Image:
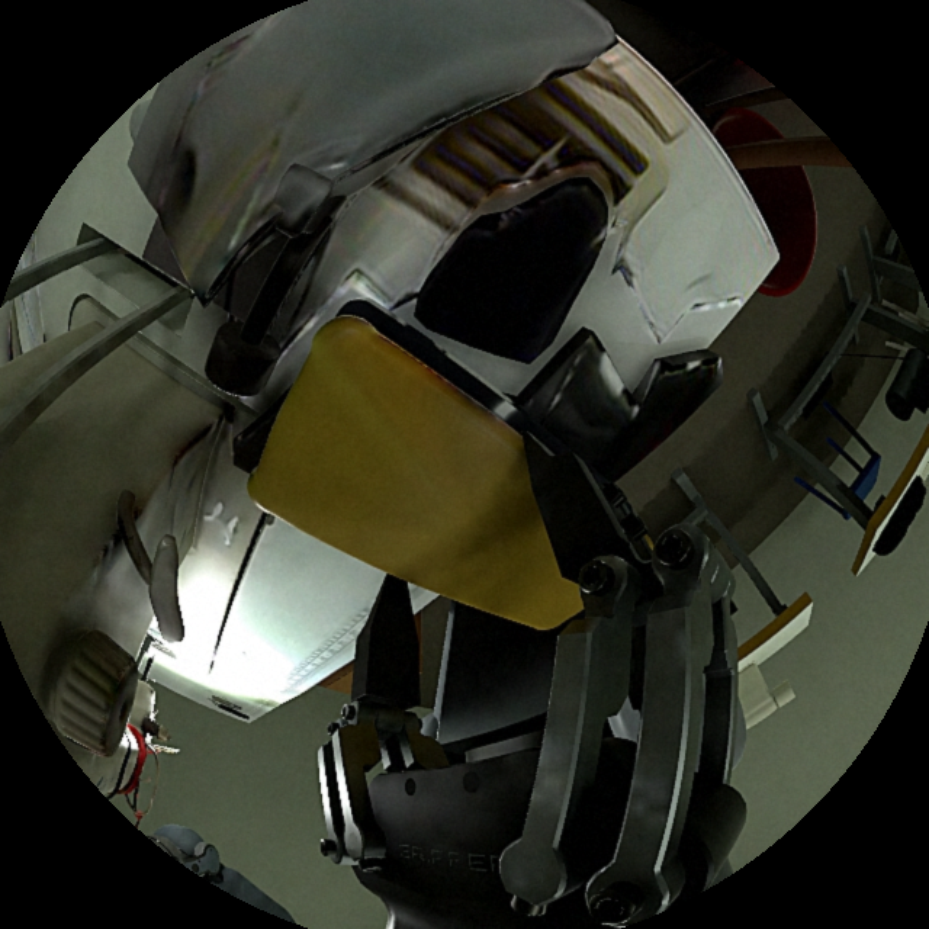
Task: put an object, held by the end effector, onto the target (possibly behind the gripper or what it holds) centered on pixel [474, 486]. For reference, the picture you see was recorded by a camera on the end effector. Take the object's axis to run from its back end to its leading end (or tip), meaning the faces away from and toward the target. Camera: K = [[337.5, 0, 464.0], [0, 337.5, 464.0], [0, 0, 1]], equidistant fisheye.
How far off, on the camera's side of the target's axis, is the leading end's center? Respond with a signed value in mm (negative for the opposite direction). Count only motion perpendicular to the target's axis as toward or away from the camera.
-6.9

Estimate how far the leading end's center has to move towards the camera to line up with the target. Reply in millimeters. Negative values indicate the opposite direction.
6.9

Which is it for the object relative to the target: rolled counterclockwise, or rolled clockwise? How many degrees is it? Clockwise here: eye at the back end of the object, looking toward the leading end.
0°

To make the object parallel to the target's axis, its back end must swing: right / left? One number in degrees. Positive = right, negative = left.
1
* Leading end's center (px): (479, 522)
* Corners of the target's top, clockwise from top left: (351, 289), (638, 510), (539, 589), (264, 449)
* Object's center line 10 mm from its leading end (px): (482, 540)
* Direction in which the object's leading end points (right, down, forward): [-0.07, -0.55, 0.83]
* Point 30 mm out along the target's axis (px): (484, 538)
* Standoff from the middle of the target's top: 14.5 mm
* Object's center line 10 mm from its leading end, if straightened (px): (482, 540)
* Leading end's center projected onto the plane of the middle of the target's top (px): (475, 499)
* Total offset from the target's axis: 7.0 mm
